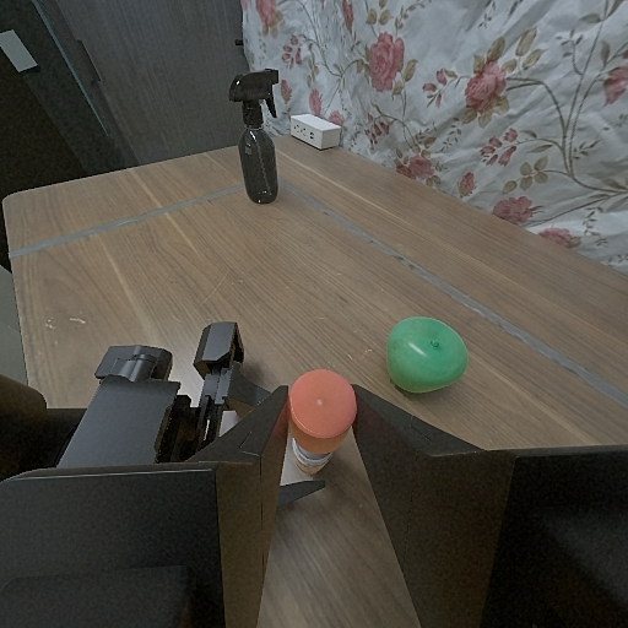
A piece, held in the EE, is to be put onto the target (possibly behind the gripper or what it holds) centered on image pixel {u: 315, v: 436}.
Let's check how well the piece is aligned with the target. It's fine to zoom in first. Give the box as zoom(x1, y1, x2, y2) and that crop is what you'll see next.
zoom(280, 380, 410, 510)
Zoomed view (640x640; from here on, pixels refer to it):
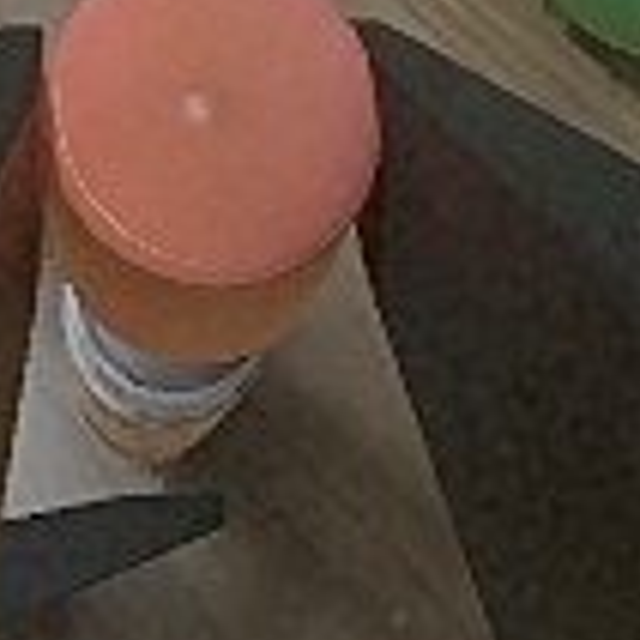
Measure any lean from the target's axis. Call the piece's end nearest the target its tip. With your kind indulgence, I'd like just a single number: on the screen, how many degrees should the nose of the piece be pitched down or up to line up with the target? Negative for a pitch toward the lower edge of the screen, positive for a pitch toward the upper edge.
+5°
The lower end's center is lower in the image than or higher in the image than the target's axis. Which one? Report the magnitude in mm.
higher, 1.7 mm
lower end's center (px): (192, 198)
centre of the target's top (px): (176, 276)
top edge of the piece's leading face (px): (190, 58)
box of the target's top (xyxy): [68, 163, 282, 403]
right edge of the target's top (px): (284, 277)
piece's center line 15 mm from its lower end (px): (204, 141)
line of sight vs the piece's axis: 18°
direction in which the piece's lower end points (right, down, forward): [-0.05, 0.67, 0.74]
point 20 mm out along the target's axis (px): (186, 240)
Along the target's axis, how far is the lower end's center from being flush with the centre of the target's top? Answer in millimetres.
Unclear when looking along the axis: probably 19 to 35 mm. A look from the side would settle it.
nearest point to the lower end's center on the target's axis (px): (192, 218)
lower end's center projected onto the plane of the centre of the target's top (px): (176, 260)
